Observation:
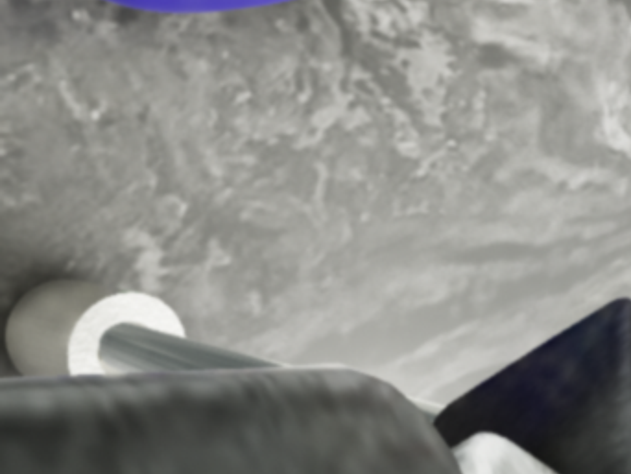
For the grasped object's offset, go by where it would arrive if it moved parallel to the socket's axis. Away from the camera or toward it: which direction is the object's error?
Toward the camera.
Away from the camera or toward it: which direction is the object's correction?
Away from the camera.
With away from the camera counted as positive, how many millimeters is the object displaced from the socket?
-3 mm
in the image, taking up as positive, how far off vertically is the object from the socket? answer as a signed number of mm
+1 mm
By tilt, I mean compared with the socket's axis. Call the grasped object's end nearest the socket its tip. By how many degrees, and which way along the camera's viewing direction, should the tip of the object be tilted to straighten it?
10.8° toward the camera
